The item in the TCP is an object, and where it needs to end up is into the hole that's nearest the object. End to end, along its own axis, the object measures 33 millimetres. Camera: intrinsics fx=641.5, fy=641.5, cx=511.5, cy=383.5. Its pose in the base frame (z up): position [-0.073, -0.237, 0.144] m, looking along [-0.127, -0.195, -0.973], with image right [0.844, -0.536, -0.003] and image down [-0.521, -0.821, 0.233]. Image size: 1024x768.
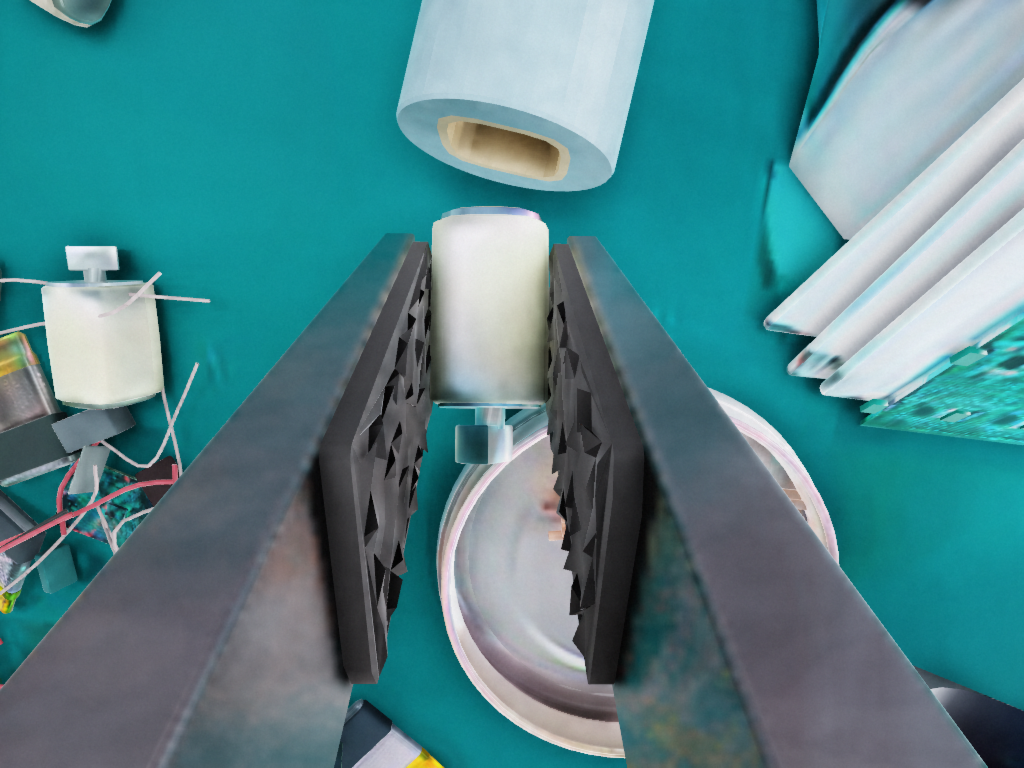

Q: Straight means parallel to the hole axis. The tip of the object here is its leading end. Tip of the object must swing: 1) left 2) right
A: 2
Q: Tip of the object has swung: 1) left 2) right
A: 1
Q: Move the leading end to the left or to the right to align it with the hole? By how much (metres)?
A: 0.000 m
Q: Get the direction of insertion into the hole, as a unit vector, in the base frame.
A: [0.70, 0.68, -0.22]
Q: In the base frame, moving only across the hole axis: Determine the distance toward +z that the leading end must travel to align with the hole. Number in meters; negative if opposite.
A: -0.007
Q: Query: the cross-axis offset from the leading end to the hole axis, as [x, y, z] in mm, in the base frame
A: [-1.6, -0.7, -7.4]
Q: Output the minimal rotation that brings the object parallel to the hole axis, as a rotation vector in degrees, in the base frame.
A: [1, -5, -12]
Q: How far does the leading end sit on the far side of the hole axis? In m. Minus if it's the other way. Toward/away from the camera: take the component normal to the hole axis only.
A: -0.008
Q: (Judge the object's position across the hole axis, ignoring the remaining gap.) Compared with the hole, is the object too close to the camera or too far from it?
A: Too close
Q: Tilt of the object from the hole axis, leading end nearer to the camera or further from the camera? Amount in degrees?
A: further, 5 deg
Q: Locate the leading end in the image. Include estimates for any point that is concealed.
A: (491, 220)
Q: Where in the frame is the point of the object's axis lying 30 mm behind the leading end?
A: (489, 441)
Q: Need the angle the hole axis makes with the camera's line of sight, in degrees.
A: 71 deg
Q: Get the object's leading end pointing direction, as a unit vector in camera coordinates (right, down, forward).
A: [0.01, -1.00, 0.06]
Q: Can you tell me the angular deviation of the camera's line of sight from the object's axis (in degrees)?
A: 72 deg
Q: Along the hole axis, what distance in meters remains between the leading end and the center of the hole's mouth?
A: 0.012 m
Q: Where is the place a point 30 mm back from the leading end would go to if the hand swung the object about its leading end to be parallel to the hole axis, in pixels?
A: (441, 434)
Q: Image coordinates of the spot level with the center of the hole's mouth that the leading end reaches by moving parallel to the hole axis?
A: (511, 133)
